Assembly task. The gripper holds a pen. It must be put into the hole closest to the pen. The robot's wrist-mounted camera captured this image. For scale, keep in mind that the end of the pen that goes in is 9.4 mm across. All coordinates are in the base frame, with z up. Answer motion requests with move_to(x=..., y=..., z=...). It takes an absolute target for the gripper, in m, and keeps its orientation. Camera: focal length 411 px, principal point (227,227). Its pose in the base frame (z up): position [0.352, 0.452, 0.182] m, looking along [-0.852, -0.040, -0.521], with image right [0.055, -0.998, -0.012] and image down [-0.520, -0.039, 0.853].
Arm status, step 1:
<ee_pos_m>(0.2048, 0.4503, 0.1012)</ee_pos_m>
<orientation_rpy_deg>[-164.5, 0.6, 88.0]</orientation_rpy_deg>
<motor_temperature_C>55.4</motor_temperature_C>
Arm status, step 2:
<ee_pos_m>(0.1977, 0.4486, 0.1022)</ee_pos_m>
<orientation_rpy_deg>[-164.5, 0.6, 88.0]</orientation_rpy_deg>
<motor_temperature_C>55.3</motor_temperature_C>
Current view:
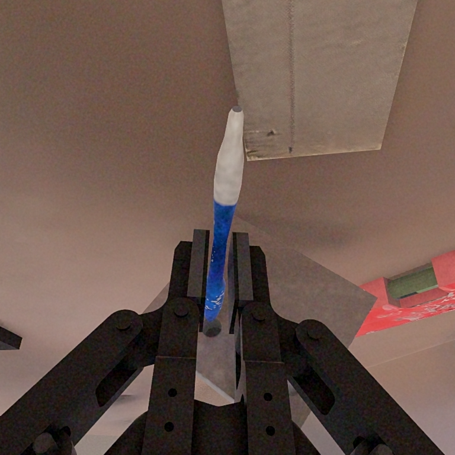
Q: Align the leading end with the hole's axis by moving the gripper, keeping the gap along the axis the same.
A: move_to(x=0.1977, y=0.4485, z=0.1030)
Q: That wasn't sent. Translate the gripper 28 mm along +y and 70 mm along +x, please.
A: move_to(x=0.2677, y=0.4766, z=0.1022)
